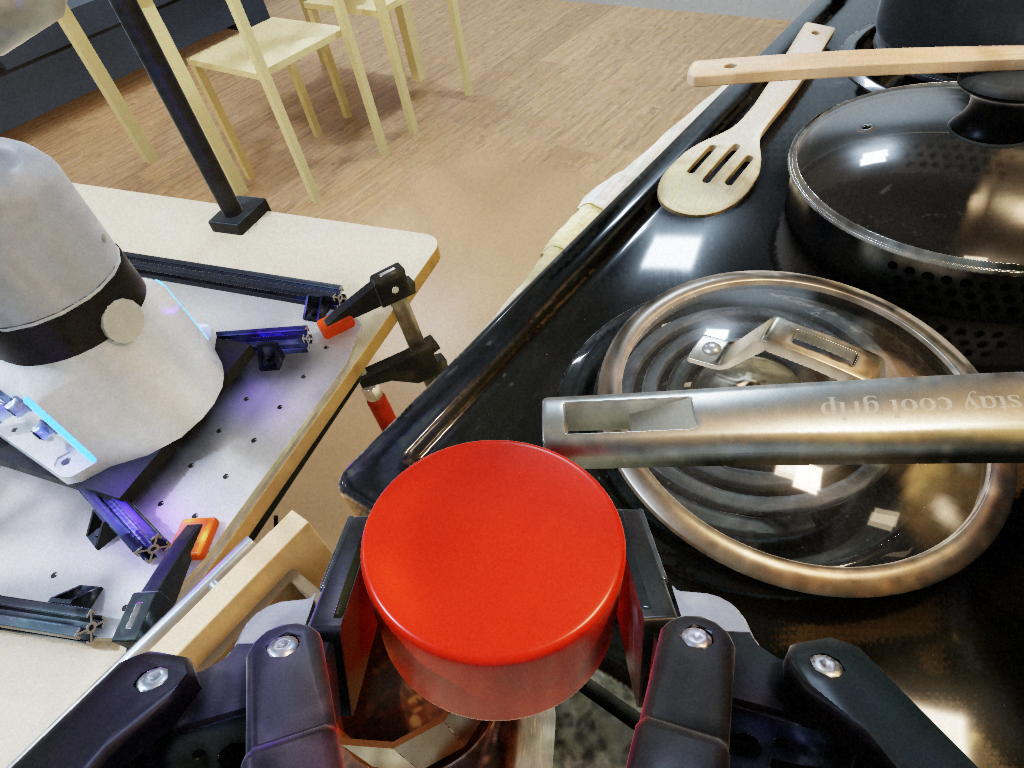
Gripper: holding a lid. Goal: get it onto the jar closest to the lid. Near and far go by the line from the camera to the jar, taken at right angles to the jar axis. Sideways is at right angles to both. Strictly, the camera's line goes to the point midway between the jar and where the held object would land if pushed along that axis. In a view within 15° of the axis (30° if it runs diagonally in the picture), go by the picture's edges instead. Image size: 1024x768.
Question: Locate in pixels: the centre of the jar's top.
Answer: [389, 641]
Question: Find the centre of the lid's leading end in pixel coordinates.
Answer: [497, 601]
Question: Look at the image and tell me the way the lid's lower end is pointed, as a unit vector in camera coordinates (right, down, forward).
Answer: [0.01, 0.73, 0.68]
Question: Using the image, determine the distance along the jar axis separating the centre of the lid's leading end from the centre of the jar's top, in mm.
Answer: 14.9
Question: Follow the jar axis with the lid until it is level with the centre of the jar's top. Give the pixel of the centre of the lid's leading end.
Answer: [506, 625]
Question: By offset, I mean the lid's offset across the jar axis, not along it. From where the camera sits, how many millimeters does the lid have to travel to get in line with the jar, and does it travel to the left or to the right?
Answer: 27.0 mm, to the left
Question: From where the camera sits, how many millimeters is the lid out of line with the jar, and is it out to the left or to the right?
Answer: 27.0 mm, to the right
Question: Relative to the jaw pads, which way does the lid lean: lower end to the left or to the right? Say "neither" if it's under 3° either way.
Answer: neither
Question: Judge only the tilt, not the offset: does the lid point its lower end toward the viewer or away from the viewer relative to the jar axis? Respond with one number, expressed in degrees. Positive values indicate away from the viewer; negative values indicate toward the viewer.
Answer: 0
